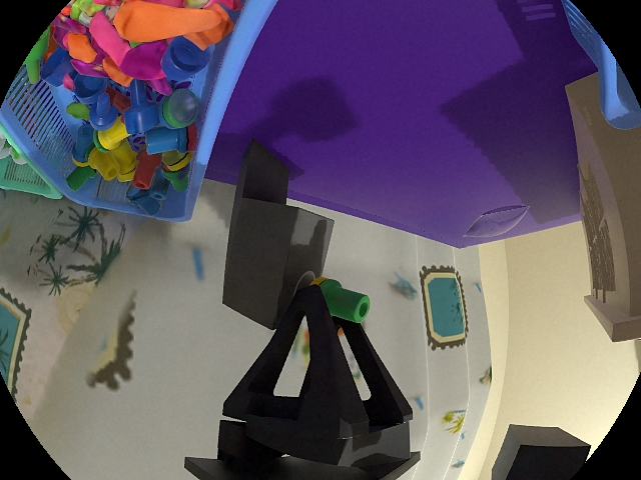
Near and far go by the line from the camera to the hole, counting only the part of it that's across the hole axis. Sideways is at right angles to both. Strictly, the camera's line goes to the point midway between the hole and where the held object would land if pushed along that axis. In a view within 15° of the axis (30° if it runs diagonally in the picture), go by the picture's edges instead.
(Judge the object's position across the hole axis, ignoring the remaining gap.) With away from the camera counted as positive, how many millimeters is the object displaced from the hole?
-6 mm
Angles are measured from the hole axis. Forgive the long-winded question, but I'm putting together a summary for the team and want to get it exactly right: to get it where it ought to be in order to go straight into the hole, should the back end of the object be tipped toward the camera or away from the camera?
Away
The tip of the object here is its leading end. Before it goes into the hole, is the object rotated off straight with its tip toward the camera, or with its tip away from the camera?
It's rotated with its tip away from the camera.
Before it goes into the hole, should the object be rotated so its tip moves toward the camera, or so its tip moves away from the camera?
It should be rotated so its tip moves toward the camera.
